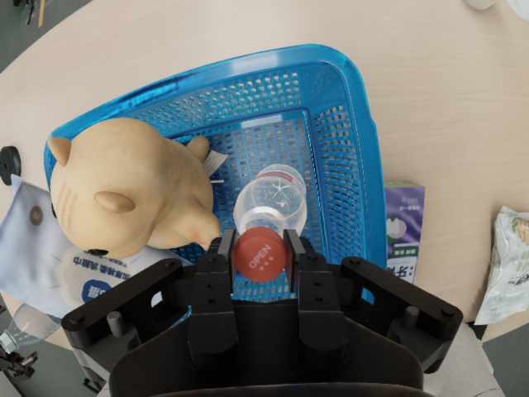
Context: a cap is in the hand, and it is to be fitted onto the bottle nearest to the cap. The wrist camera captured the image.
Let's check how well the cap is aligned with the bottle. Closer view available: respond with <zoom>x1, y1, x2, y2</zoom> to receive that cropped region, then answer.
<zoom>210, 200, 310, 300</zoom>
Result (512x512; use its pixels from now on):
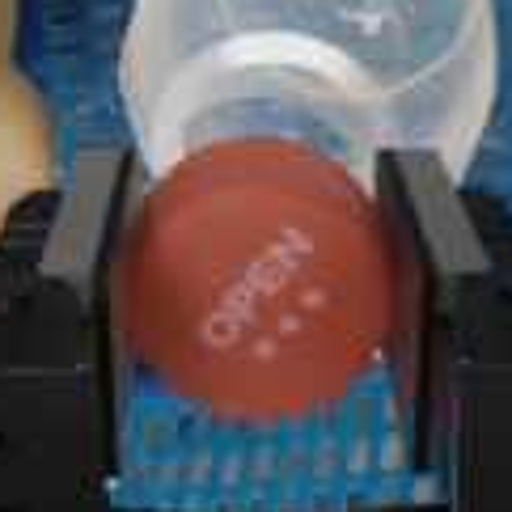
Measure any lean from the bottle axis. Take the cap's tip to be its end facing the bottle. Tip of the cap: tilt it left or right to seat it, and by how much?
Right by 8°
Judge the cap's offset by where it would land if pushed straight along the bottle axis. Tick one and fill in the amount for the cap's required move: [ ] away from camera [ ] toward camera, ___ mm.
Toward camera, 5.1 mm
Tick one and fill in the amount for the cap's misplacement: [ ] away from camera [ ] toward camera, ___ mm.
Away from camera, 5.1 mm
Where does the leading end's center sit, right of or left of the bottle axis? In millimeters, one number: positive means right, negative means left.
2.2
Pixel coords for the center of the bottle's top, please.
x=275, y=155
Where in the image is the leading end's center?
x=258, y=254
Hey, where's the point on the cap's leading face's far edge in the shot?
x=219, y=360
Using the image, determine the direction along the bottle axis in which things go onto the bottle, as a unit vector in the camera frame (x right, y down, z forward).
[0.13, -0.23, 0.97]
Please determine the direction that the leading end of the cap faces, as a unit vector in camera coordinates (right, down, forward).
[-0.03, -0.20, 0.98]
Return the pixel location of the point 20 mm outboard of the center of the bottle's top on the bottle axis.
x=251, y=216
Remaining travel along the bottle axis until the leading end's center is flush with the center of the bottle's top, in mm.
18.2 mm
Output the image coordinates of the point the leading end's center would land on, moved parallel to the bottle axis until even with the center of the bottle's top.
x=278, y=196
